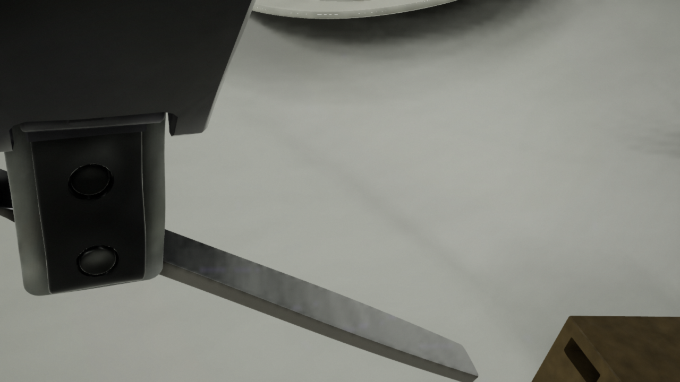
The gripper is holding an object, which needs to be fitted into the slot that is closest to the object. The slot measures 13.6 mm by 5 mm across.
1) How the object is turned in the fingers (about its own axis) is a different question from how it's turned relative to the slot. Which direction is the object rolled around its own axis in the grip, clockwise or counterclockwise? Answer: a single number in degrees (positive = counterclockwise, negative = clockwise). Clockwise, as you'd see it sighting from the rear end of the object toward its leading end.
-0.3
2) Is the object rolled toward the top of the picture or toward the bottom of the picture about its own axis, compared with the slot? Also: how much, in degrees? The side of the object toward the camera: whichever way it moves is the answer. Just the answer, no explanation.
down, 3.8°
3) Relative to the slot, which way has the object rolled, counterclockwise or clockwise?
clockwise
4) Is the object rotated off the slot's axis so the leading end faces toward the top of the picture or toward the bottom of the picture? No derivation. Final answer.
down
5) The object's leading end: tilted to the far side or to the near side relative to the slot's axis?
far side
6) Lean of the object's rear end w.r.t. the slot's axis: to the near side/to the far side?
near side
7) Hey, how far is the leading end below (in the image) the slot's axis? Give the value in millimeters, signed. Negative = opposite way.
-0.1
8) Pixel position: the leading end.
[466, 364]
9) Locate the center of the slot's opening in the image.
[581, 362]
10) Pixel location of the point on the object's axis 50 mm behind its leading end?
[309, 307]
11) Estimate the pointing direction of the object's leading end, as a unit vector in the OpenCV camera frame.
[0.72, 0.35, 0.60]
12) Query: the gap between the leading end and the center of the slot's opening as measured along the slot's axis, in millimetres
34.8 mm
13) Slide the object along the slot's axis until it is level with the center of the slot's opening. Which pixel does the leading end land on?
[581, 362]
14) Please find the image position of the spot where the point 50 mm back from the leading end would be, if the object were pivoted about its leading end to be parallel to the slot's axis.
[268, 369]
